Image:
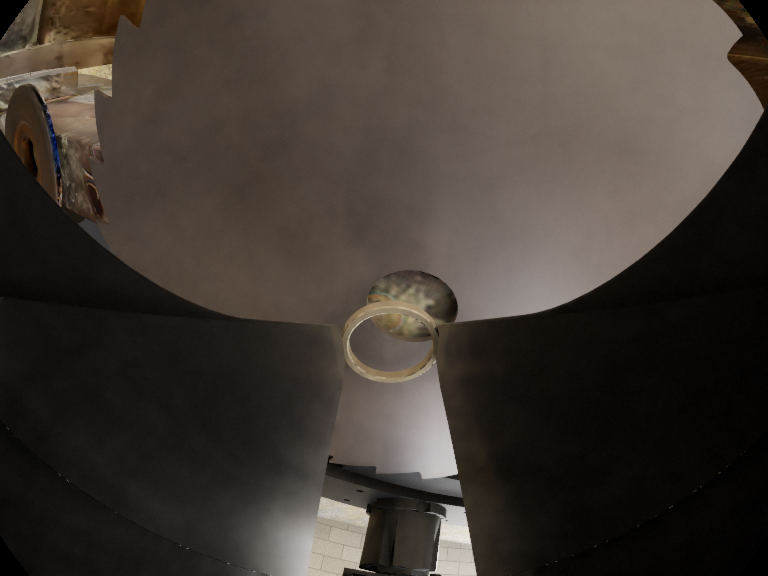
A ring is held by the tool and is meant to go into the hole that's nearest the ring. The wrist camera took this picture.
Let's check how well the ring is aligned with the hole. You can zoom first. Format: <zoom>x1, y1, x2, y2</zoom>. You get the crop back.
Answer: <zoom>280, 180, 510, 410</zoom>
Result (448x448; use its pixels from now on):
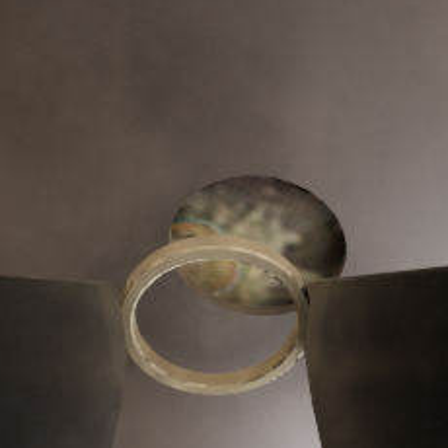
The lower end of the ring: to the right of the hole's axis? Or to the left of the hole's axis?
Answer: Left
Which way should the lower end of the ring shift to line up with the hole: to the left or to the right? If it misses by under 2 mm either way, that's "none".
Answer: Right
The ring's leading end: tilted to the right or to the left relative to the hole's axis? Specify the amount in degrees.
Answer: 8 degrees left
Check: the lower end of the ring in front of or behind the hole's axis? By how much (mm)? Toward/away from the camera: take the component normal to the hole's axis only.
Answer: 3.8 mm behind
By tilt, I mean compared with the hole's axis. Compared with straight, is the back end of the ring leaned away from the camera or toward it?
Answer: Toward the camera
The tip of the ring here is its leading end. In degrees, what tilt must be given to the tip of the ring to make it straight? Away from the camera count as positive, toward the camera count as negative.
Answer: -7°
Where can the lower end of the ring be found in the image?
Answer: [215, 315]
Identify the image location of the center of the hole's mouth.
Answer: [256, 252]
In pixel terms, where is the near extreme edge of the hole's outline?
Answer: [270, 176]
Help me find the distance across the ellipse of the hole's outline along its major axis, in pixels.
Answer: 178
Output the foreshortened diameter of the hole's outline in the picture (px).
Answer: 138
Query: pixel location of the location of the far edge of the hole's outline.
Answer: [244, 314]
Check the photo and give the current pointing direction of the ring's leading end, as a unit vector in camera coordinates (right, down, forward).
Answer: [0.01, -0.49, 0.87]
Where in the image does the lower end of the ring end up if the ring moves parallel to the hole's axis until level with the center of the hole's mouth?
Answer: [225, 263]
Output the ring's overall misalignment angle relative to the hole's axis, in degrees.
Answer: 10
